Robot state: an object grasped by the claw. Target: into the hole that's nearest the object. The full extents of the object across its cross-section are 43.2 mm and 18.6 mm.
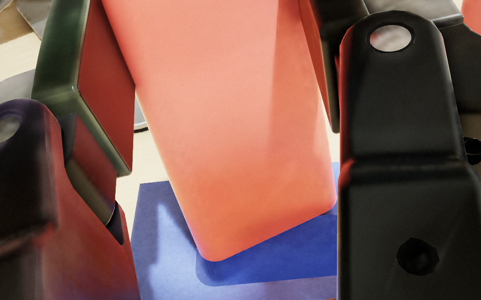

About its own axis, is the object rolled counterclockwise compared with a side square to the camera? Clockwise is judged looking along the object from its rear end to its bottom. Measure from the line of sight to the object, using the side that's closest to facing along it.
Yes
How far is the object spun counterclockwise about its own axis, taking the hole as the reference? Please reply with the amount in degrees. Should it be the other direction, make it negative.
21
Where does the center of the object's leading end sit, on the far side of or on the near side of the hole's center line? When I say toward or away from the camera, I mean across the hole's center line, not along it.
Far side
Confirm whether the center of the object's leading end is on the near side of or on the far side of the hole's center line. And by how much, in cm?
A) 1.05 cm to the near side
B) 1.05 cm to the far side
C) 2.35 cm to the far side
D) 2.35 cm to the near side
B
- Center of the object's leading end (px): [263, 213]
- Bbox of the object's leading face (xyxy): [186, 164, 344, 269]
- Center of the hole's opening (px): [274, 249]
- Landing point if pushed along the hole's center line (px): [264, 220]
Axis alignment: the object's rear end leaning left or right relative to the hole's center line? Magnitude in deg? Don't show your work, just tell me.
Left, 4 degrees
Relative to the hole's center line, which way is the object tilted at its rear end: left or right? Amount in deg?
Left, 4 degrees
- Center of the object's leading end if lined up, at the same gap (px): [273, 241]
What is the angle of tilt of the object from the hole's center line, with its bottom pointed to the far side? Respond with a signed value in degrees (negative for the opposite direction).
1
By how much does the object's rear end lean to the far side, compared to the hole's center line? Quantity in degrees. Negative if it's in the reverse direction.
-1
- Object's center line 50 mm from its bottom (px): [225, 80]
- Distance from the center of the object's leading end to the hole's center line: 1.06 cm
